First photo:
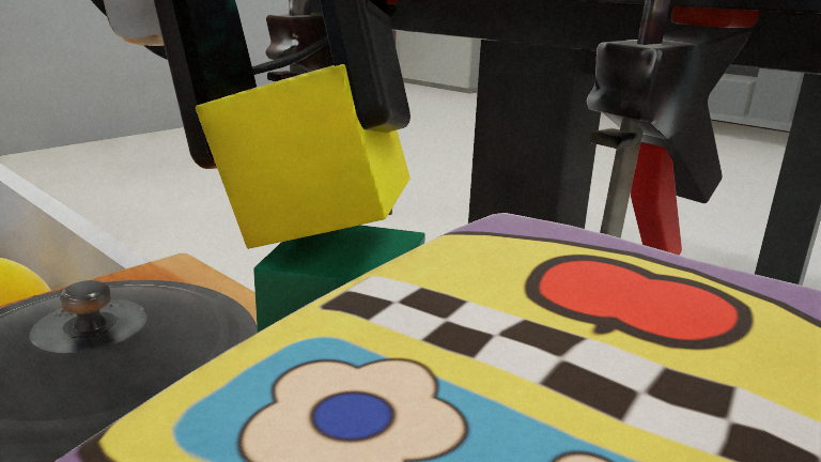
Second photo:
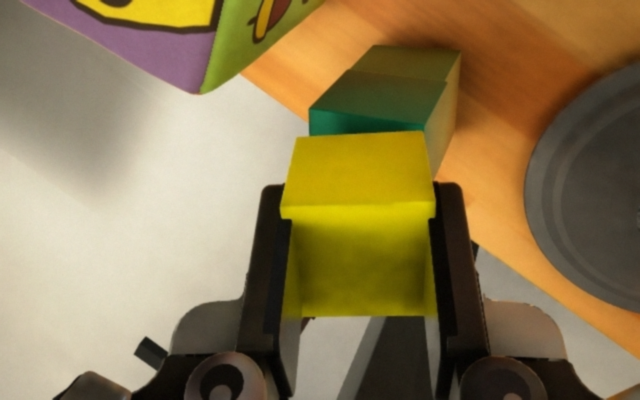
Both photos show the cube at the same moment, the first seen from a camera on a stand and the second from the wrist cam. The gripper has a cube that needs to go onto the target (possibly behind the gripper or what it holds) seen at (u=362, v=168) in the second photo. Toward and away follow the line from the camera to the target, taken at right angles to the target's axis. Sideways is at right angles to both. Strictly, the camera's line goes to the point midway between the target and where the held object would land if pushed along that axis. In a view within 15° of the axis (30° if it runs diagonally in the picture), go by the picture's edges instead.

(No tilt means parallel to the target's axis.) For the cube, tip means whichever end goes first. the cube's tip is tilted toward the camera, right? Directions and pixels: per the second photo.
no

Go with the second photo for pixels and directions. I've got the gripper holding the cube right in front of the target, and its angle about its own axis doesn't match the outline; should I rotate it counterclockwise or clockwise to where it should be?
Rotate it 4° clockwise.

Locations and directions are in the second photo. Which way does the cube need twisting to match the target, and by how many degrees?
Clockwise, 4°

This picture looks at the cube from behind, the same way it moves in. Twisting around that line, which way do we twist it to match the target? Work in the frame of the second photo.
Clockwise.

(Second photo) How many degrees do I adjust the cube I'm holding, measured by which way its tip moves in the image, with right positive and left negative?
16°

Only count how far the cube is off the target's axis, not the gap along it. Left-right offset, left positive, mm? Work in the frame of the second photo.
-2.4 mm

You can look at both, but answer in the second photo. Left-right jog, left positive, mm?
2.4 mm

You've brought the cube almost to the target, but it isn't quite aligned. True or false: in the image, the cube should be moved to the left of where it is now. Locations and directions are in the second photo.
True
